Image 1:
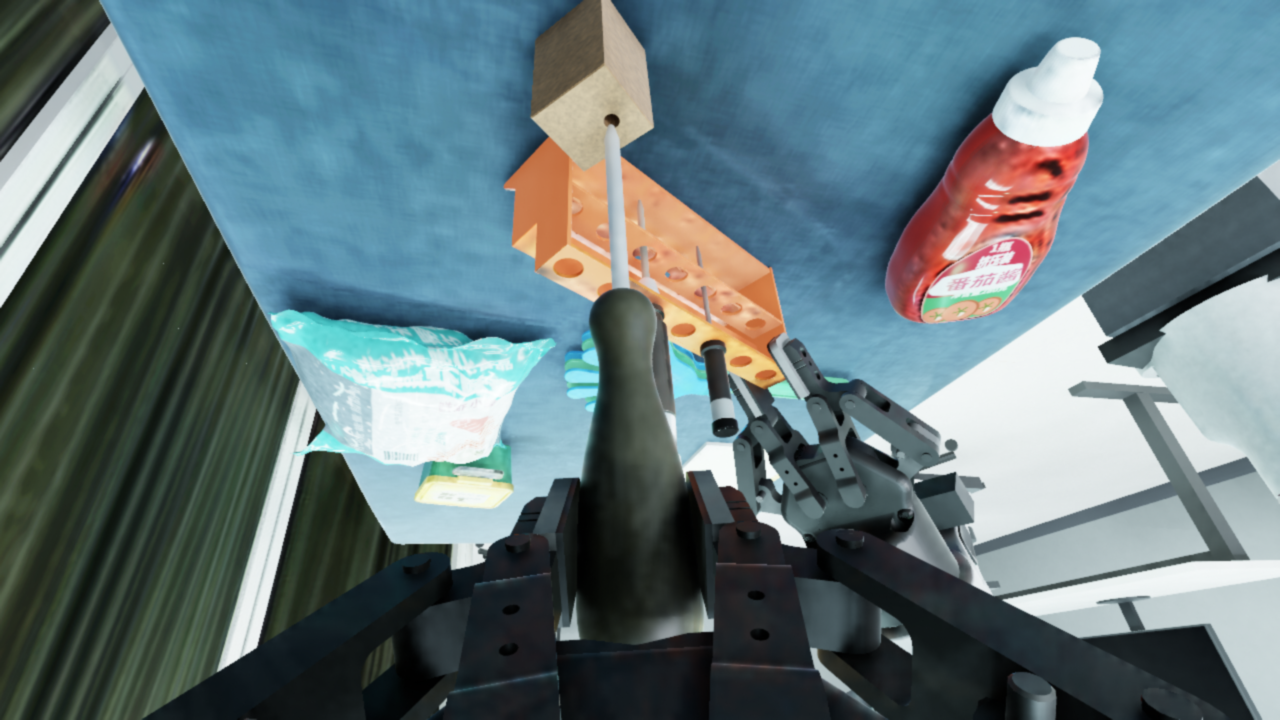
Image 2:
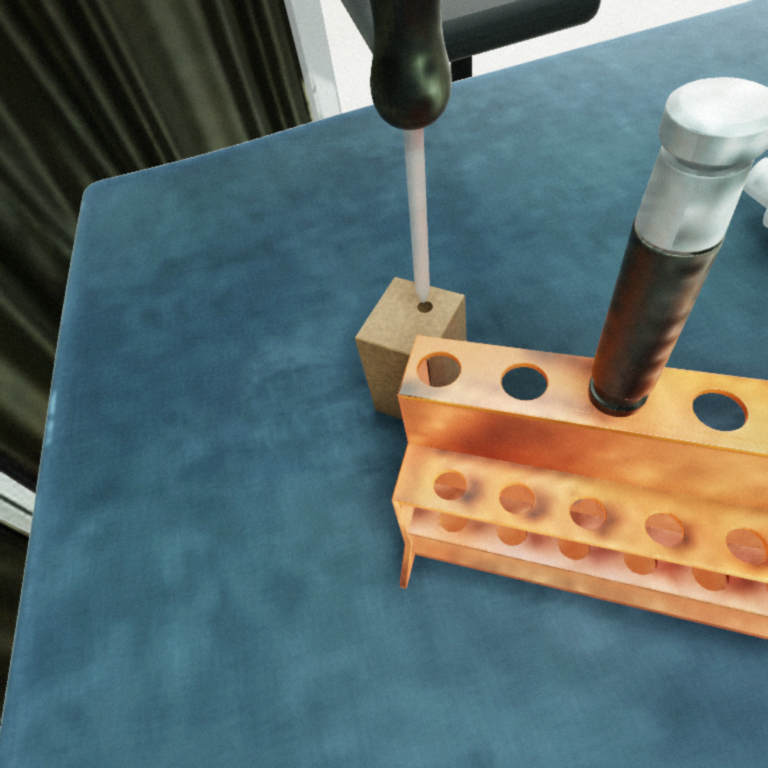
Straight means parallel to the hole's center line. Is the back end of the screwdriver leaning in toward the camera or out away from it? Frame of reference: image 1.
away
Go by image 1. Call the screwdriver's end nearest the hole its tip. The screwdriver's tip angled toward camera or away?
toward
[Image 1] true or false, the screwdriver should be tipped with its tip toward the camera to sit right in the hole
false
